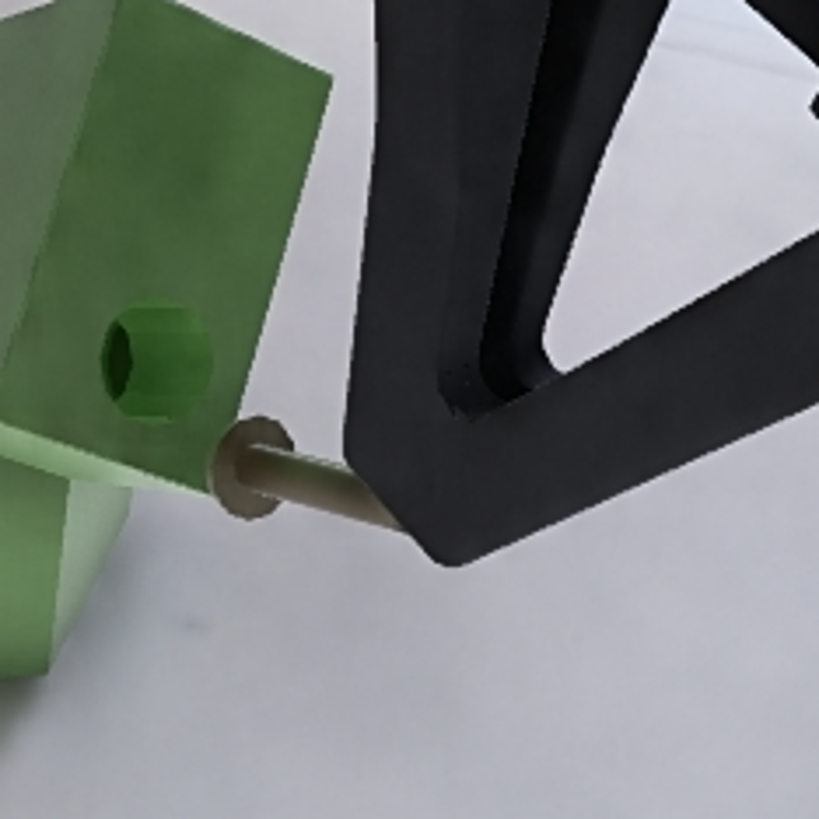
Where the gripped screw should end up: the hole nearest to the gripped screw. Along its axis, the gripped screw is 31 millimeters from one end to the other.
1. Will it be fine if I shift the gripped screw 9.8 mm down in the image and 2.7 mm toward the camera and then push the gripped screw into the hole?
Not yet. That move goes the wrong way. Swing the gripped screw's rear end 5° up in the image and 6° toward the camera, pivoting on its leading end. Move the gripped screw 9.8 mm up in the image and 2.7 mm toward the camera. Then guide it straight in.
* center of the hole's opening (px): (157, 361)
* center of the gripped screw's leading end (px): (236, 463)
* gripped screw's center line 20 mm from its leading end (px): (365, 496)
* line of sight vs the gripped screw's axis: 37°
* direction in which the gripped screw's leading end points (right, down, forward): [-0.58, -0.05, 0.81]

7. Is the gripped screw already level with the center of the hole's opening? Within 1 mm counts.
no
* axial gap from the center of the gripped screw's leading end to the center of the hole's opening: 12.8 mm
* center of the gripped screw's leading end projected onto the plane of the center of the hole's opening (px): (174, 457)
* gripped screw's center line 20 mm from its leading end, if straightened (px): (348, 474)
